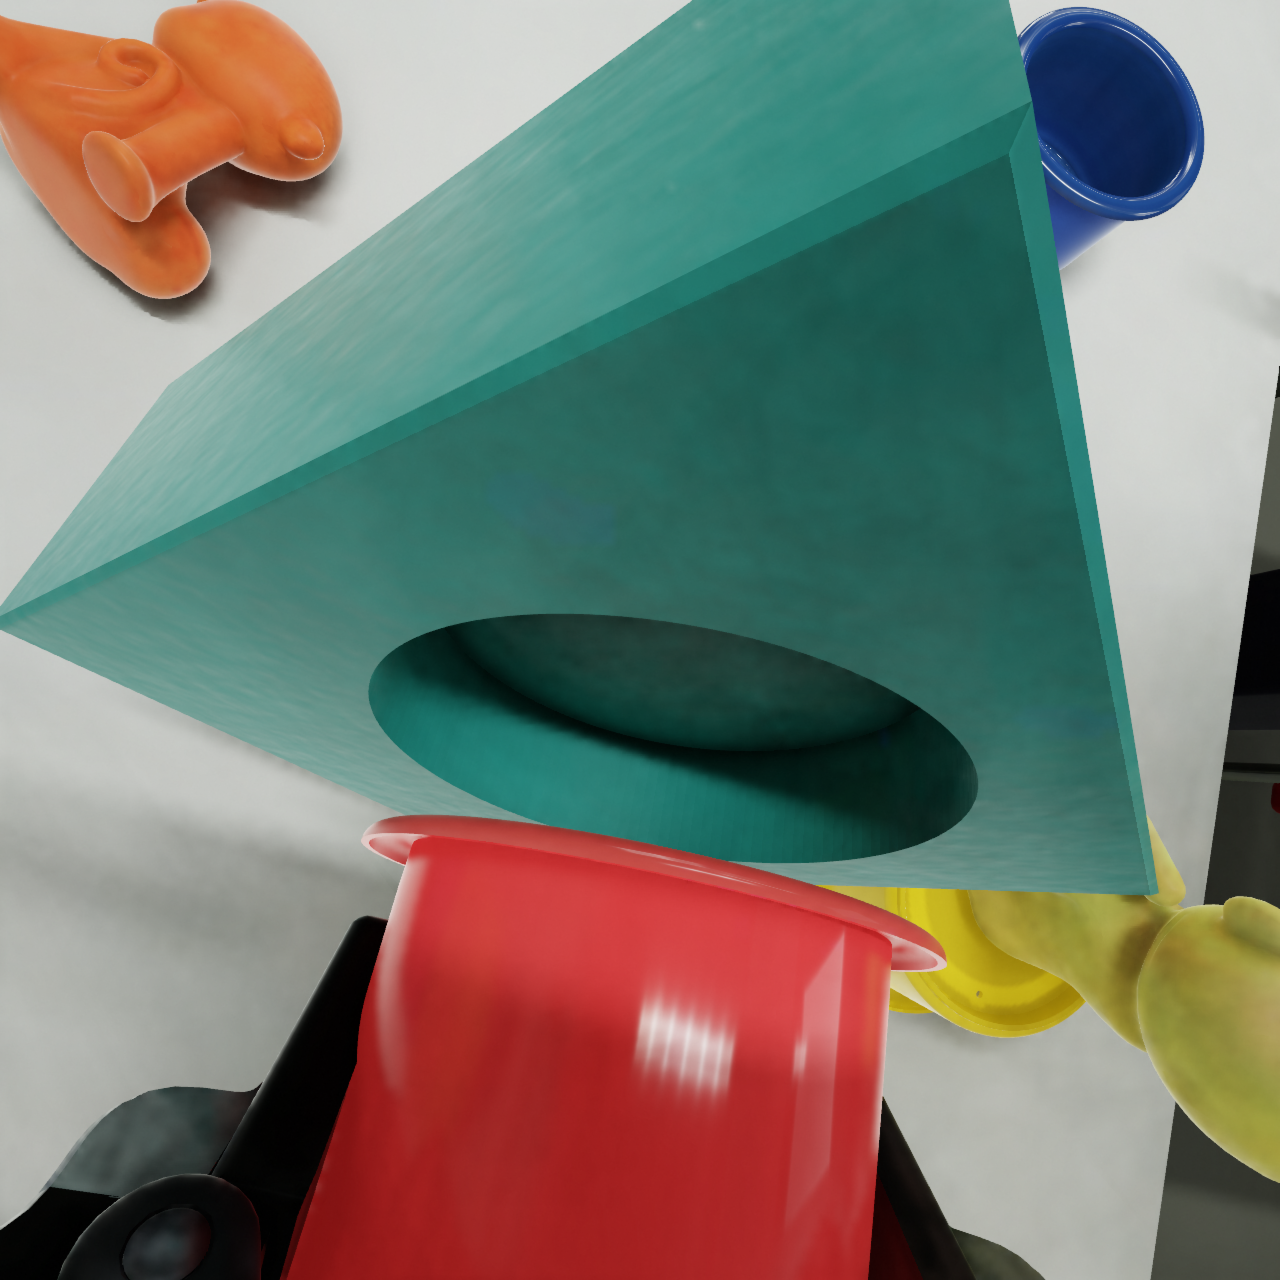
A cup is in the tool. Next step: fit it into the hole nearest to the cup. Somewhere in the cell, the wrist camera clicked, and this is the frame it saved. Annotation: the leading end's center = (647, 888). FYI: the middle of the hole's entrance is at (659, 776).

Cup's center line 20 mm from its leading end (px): (613, 1066)
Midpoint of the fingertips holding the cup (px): (591, 1006)
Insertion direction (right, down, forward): [0.17, -0.85, 0.51]
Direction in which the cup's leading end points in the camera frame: [0.20, -0.88, 0.43]
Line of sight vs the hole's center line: 70.0 degrees
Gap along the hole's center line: 12 mm
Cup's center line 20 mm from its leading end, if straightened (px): (618, 1068)
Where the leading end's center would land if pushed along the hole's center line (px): (662, 795)
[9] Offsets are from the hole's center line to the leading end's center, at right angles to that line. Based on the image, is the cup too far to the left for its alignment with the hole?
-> No
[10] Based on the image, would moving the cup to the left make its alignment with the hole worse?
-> No
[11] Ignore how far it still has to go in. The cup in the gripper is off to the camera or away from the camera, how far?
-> Away from the camera, 7 mm.
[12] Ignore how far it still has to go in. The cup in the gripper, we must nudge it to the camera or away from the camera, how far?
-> To the camera, 7 mm.
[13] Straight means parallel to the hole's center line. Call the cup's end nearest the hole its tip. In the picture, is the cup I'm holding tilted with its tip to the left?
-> No
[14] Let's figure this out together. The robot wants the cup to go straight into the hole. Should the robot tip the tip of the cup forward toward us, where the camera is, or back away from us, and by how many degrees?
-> Back away from us, 4.9 degrees.
